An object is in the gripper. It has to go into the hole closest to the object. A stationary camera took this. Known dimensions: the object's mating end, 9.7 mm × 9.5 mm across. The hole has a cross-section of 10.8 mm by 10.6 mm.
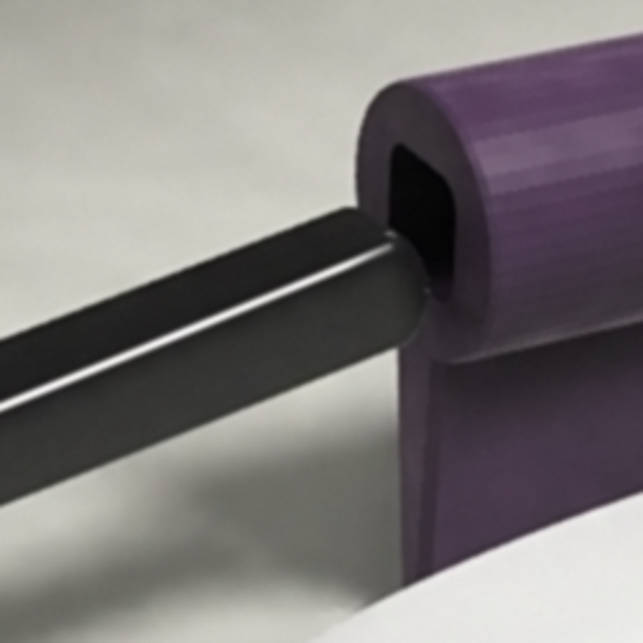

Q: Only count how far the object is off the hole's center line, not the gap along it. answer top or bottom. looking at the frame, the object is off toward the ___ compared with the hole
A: bottom
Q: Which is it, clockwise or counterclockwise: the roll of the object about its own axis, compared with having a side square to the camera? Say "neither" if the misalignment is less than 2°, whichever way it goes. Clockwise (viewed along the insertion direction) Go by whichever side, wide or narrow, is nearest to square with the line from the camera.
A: Clockwise
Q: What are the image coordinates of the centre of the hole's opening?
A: (421, 222)
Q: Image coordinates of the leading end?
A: (404, 263)
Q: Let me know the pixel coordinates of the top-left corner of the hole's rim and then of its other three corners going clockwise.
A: (390, 133), (457, 186), (452, 313), (387, 257)
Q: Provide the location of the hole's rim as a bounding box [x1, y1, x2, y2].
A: [387, 133, 457, 313]
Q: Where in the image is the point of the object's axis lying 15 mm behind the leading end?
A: (235, 329)
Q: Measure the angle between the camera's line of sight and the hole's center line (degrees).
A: 64
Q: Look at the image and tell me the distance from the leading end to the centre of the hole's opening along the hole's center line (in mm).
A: 2.2
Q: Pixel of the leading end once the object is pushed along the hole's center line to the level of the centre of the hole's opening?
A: (429, 258)
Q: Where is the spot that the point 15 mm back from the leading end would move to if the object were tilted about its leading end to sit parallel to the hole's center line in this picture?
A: (228, 302)
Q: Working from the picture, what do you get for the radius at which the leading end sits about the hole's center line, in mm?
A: 2.8
